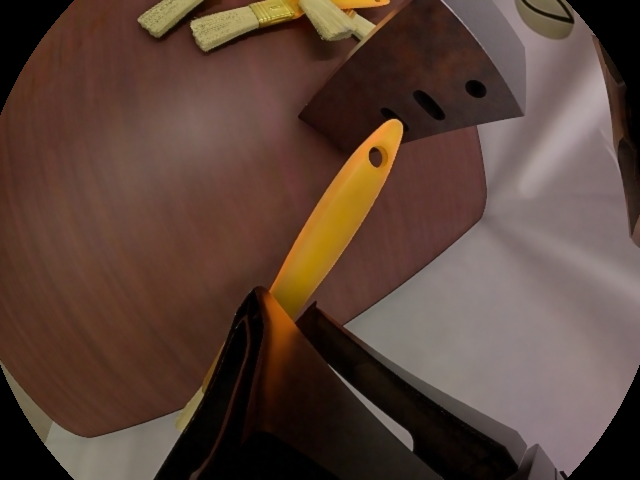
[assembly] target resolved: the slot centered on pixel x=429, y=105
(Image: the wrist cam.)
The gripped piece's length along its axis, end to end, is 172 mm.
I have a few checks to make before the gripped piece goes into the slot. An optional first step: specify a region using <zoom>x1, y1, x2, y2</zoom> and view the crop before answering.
<zoom>250, 30, 520, 300</zoom>
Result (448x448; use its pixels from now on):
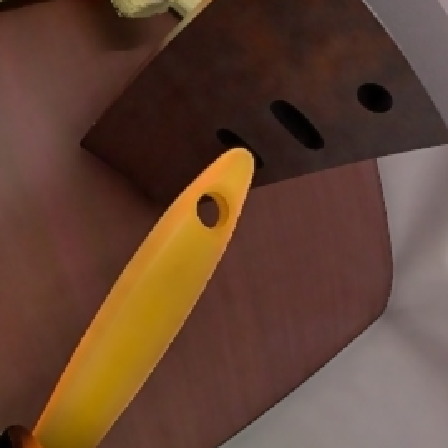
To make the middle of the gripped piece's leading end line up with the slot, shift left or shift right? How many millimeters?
8 mm right
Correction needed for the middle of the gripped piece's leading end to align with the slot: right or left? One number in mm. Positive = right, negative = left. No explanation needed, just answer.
+8
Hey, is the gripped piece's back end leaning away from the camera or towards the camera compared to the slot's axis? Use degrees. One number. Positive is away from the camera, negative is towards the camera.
+6
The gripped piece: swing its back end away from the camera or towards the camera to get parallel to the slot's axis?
Towards
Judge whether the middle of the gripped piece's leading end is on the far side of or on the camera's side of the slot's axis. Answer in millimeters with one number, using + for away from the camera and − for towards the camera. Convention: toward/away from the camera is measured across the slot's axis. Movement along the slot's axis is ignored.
-1
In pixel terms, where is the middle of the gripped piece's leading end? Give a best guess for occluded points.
(246, 151)
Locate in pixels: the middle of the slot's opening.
(297, 125)
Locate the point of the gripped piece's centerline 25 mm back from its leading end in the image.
(190, 240)
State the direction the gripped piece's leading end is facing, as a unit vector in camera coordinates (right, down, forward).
[0.53, -0.84, -0.05]
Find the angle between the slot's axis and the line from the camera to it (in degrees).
46
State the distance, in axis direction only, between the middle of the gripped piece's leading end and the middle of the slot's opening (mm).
16
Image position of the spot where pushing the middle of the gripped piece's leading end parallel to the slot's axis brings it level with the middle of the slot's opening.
(269, 107)
